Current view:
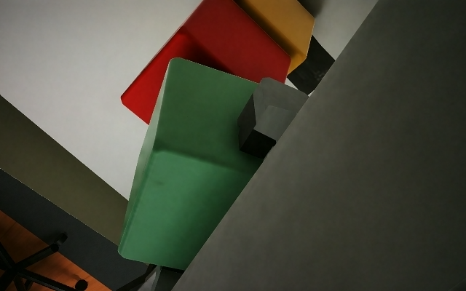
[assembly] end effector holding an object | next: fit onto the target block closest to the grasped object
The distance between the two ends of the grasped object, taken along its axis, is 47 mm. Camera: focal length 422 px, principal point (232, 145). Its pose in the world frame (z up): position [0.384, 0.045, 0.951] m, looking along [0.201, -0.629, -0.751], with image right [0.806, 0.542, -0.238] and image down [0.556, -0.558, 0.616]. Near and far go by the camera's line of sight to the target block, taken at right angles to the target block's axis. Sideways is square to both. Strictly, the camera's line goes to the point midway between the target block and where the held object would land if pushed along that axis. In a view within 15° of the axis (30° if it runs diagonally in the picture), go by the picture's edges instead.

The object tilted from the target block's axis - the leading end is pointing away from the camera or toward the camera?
away
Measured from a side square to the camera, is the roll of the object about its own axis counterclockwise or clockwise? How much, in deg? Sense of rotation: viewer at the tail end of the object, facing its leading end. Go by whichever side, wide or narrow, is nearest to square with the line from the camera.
clockwise, 19°
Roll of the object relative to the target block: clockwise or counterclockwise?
counterclockwise
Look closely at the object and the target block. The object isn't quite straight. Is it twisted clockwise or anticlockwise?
anticlockwise
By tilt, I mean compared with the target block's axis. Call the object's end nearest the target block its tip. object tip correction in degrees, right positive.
14
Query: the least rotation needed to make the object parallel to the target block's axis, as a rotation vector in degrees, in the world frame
[9, -12, 0]
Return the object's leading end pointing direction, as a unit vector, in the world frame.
[-0.21, -0.15, -0.96]
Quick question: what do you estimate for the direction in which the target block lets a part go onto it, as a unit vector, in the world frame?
[0.00, 0.00, -1.00]
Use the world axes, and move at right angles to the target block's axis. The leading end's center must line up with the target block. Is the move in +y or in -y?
-y
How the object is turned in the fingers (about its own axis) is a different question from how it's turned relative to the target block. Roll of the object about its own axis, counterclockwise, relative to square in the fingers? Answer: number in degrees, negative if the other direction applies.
6
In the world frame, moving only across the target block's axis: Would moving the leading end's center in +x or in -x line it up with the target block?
-x
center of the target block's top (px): (193, 108)
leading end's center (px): (215, 127)
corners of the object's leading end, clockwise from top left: (171, 52), (301, 95), (250, 186), (138, 156)
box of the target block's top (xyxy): [116, 27, 277, 171]
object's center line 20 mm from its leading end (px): (215, 163)
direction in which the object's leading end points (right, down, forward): [-0.03, -0.63, 0.78]
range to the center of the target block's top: 16.6 cm
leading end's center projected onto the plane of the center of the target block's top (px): (222, 113)
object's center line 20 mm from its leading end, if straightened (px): (199, 162)
